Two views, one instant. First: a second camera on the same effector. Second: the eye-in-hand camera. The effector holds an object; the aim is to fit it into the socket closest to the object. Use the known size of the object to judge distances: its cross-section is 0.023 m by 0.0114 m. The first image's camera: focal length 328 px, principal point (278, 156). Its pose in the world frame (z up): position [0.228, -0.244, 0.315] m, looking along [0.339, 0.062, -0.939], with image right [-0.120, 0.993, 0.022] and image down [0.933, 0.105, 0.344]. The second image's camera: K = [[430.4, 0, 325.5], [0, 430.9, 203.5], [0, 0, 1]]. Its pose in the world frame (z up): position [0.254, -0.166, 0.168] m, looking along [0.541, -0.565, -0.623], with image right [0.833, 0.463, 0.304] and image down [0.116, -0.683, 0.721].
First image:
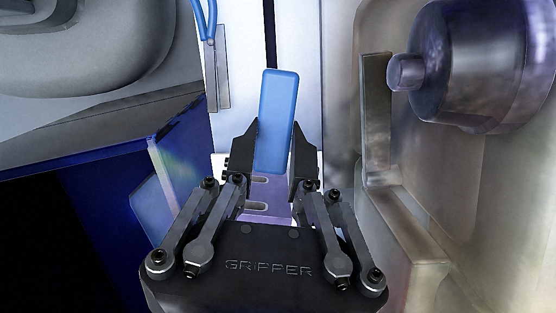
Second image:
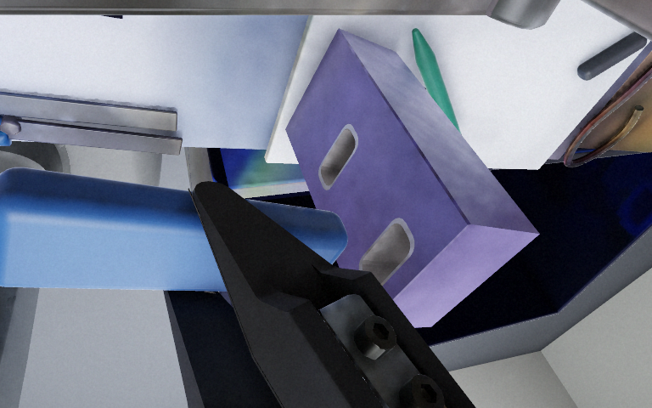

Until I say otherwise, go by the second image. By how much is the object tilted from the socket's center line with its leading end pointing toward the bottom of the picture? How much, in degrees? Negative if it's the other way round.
1

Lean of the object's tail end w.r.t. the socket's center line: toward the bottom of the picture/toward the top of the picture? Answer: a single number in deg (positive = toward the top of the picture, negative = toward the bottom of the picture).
1

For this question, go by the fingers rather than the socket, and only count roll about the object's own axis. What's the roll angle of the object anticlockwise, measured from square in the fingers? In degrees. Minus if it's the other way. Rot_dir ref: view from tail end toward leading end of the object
1

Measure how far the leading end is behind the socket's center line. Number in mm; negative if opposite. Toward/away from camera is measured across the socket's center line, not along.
-14.7

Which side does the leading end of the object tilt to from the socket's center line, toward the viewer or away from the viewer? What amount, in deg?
0°

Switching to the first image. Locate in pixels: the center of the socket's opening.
(249, 205)

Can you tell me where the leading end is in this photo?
(269, 172)

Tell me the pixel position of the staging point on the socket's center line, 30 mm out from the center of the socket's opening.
(253, 167)

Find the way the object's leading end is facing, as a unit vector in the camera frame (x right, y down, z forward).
[-0.13, 0.94, 0.33]

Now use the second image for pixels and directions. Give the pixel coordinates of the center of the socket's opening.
(384, 256)

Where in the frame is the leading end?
(327, 253)

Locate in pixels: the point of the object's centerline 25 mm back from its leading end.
(233, 245)

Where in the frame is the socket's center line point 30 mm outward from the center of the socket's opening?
(303, 251)

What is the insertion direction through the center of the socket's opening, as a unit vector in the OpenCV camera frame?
[0.83, 0.12, 0.54]

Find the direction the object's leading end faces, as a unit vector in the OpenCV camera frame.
[0.83, 0.13, 0.54]

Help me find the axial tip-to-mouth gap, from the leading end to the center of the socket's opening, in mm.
31.6

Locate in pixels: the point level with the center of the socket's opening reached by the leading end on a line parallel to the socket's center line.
(418, 259)

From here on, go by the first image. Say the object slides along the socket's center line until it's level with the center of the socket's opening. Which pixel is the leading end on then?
(264, 213)

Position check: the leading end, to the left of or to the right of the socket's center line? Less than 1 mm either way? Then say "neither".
right

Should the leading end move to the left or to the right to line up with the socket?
left

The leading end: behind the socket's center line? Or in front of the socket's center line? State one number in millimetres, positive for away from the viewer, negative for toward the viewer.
-9.4

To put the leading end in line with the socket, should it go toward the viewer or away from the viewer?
away
